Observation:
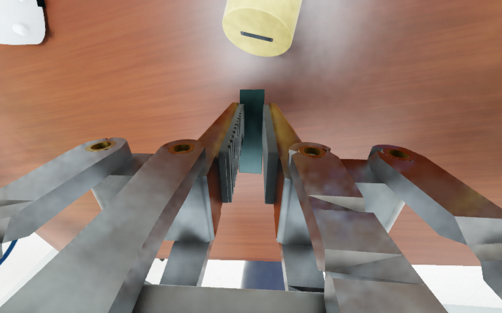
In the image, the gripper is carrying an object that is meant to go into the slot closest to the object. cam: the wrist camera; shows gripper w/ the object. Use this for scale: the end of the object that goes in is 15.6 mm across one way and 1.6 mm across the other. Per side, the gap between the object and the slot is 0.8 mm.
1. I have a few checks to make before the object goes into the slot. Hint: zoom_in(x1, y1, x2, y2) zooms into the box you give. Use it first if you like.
zoom_in(170, 0, 360, 190)
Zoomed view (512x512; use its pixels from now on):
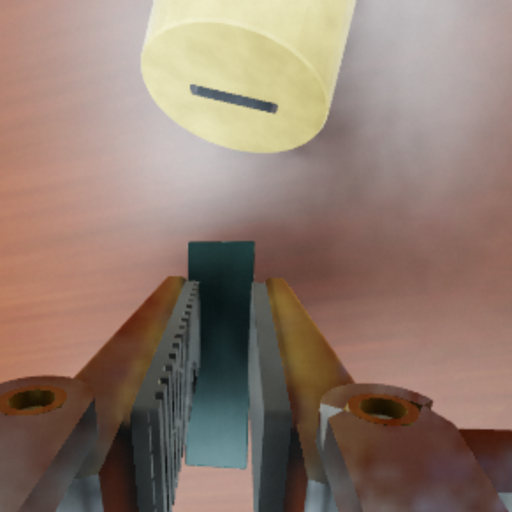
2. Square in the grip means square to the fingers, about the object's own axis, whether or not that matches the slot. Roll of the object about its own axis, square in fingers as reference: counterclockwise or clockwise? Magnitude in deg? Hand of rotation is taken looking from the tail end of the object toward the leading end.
Counterclockwise, 8°
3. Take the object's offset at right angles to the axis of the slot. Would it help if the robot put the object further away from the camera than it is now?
No
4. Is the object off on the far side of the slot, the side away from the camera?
Yes
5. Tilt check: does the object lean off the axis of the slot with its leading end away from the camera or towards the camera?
Towards
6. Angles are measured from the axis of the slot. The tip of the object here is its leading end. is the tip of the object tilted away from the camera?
no
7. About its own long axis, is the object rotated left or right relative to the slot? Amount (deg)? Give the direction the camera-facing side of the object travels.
Left, 7°
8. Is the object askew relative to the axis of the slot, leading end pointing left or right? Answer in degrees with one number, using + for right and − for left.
-13
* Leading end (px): [221, 241]
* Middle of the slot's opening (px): [233, 99]
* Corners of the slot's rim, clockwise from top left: [195, 85], [272, 103], [271, 112], [196, 95]
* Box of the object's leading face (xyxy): [187, 240, 255, 242]
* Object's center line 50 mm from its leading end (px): [216, 453]
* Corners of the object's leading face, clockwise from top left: [187, 241], [254, 240], [255, 241], [189, 242]
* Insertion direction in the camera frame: [0.24, -0.97, -0.03]
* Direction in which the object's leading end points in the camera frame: [0.02, -0.99, -0.17]
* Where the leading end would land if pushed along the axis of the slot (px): [251, 116]
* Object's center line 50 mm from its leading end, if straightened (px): [170, 451]
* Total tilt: 14°
